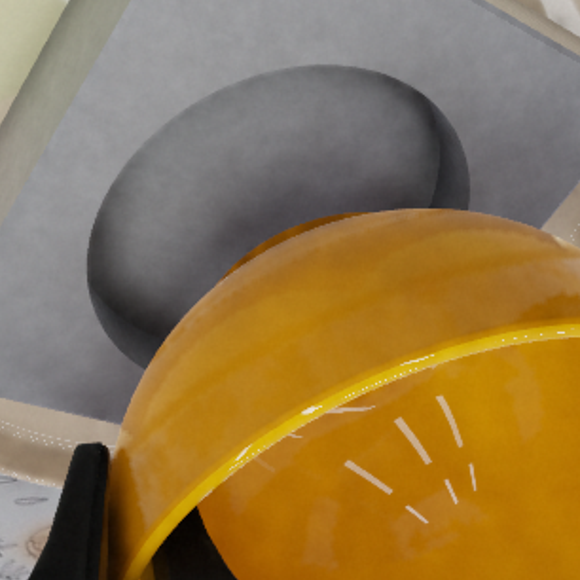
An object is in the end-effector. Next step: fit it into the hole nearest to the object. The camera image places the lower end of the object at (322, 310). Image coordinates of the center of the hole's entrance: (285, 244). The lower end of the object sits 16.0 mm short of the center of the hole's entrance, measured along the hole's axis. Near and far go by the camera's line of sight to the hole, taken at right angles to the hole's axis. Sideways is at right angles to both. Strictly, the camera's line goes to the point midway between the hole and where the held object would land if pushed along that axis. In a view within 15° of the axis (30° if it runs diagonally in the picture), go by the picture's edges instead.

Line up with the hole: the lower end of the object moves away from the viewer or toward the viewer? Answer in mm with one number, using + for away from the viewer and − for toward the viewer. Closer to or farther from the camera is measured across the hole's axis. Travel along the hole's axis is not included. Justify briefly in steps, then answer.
Leading end at (322, 310), hole at (285, 244)
Gap along the axis ≈ 16.0 mm
Pushed straight in, it lands at (297, 262)
Its miss has a component of 20.9 px away from the viewer
Scale that way ≈ 3.45 px/mm
Offset = 20.9 / 3.45 = 6.1 mm
Final answer: -6.1
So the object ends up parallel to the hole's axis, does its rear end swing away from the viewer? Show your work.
If it were straight, the object would be seen about 46° from end-on
It's seen about 52° from end-on
Its rear end leans 52 - 46 = 6° away from the viewer, so its leading end points toward the viewer
Final answer: no
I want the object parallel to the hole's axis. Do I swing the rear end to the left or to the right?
right
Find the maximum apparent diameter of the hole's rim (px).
404 px
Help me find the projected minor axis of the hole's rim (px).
299 px
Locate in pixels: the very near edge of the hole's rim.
(206, 96)
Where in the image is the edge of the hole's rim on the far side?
(348, 361)
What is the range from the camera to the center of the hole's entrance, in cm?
23.7 cm
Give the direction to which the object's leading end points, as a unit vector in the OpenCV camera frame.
[-0.29, -0.68, 0.67]
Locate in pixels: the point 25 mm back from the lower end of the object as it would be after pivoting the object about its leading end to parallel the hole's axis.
(368, 394)
